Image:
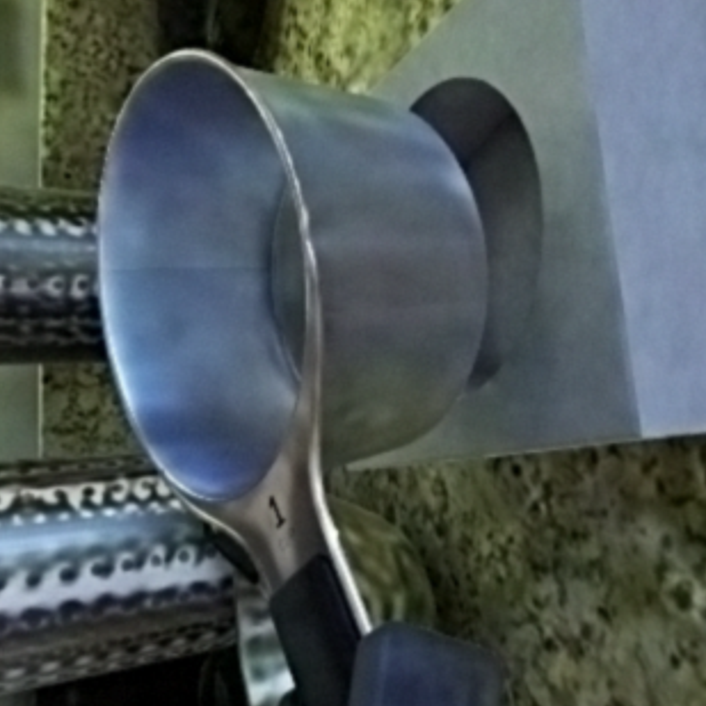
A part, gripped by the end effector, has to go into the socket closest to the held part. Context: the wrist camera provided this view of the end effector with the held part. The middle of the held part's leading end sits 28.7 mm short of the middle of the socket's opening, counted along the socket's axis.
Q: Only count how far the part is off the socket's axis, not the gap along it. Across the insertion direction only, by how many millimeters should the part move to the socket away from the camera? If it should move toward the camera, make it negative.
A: +13.7 mm

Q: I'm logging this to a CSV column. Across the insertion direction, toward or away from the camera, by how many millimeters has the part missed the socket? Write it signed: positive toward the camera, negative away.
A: 13.7

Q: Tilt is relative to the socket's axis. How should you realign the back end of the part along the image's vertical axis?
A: Tilt it up

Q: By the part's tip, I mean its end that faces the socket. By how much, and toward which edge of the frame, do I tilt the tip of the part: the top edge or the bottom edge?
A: 3° toward the bottom edge

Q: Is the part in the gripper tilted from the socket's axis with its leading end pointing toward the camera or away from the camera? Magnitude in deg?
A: 12° away

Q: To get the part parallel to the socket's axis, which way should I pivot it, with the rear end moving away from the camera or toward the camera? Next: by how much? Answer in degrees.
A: 12° away

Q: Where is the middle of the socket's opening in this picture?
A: [438, 243]

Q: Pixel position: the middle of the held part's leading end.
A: [364, 280]

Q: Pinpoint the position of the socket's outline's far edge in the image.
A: [365, 242]

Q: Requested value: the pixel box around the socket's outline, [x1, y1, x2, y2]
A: [365, 77, 542, 400]

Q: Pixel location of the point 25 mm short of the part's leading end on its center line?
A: [273, 283]

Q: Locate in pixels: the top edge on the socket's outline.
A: [448, 79]

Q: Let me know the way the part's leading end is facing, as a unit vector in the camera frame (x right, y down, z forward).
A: [0.74, -0.11, 0.66]

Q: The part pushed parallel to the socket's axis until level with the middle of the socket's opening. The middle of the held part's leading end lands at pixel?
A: [465, 284]
